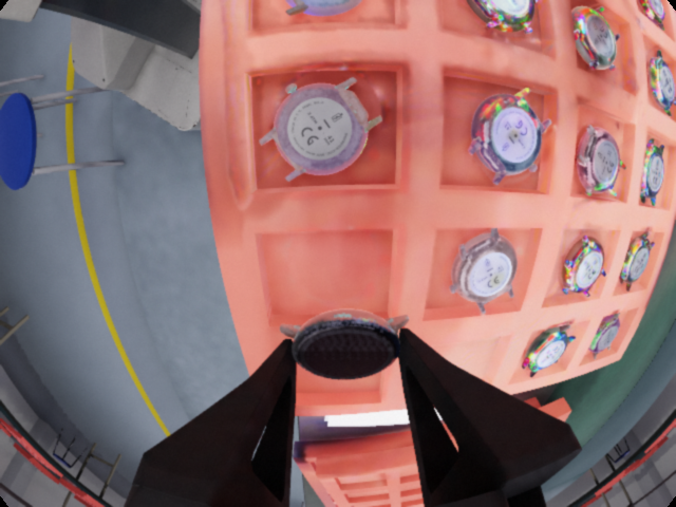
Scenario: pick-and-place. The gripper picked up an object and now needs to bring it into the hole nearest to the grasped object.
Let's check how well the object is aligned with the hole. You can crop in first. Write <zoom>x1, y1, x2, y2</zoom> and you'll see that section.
<zoom>180, 150, 470, 440</zoom>
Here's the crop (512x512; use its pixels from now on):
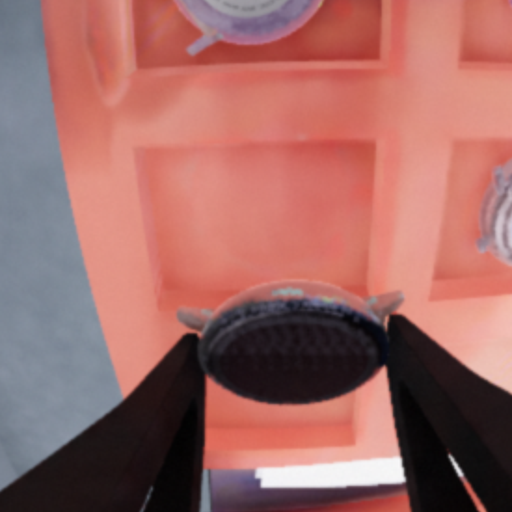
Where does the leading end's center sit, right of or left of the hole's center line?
Right
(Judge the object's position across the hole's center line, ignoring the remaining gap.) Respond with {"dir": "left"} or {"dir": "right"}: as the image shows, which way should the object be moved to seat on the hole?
{"dir": "left"}
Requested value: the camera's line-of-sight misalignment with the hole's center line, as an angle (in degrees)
29°
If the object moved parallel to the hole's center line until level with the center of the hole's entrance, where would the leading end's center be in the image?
[289, 253]
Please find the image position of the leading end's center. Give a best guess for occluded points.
[292, 326]
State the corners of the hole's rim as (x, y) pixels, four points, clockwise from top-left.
[130, 145], [386, 137], [374, 306], [158, 311]
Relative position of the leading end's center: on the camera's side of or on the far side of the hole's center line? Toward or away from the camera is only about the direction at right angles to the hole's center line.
Far side
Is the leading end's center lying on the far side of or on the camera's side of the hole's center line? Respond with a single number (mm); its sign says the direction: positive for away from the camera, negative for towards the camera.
6.6
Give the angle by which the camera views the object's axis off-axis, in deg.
54°
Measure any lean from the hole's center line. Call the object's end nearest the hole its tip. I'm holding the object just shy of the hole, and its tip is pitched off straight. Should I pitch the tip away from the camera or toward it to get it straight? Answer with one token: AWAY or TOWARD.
AWAY
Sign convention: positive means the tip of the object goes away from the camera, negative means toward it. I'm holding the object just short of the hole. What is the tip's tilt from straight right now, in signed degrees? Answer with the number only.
-14
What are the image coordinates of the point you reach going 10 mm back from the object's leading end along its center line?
[294, 362]
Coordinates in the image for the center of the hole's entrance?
[261, 233]
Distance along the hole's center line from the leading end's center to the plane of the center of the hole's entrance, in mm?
33.1 mm
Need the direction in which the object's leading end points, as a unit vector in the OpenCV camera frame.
[-0.01, -0.60, 0.80]
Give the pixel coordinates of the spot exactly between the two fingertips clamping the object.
[293, 345]
